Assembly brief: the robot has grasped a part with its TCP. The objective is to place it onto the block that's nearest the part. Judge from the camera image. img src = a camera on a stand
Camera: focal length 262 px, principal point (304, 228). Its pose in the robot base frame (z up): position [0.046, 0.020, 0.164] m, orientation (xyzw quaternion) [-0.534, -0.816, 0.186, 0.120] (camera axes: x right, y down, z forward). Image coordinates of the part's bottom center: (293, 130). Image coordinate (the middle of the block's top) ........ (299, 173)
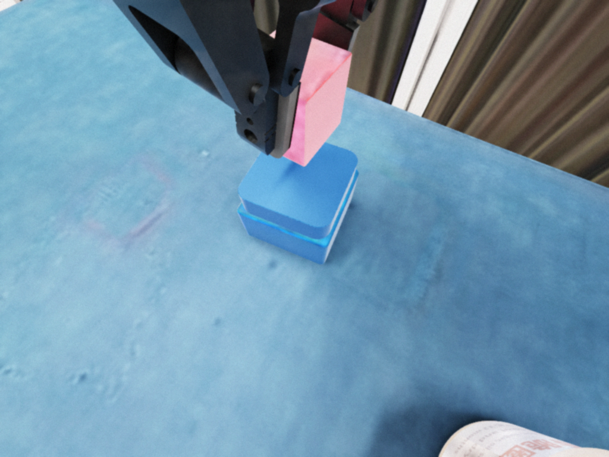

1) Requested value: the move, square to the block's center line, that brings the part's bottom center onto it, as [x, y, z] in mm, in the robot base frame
[1.4, 3.1, 0.0]
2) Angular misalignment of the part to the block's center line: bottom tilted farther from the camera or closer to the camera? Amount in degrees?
1° closer
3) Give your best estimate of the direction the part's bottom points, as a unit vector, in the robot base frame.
[0.02, -0.01, -1.00]
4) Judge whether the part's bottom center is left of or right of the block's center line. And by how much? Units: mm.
2.2 mm left
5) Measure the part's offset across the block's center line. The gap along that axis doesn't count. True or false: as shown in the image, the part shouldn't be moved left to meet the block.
True
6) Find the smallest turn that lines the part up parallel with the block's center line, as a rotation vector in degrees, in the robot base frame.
[1, 1, 0]
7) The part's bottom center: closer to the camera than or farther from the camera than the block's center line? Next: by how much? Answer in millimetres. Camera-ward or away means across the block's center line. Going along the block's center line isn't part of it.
2.7 mm farther
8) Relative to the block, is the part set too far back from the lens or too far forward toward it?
Too far back from the lens, 2.7 mm.
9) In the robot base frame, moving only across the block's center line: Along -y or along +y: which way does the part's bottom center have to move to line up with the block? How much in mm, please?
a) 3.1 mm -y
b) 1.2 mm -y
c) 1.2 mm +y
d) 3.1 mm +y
d
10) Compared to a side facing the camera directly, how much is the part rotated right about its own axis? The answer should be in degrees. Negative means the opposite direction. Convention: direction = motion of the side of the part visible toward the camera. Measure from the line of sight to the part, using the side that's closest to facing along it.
-34
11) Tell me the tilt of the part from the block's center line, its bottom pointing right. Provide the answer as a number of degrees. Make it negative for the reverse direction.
-1
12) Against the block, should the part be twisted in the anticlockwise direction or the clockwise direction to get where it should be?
anticlockwise
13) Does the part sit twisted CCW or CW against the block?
It sits twisted 9° CW.
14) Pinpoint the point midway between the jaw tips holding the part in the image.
(292, 107)
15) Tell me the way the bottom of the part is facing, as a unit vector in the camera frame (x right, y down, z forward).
[-0.02, 0.45, 0.89]
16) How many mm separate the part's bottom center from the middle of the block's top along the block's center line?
32.2 mm
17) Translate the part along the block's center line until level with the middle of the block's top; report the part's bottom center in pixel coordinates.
(295, 170)
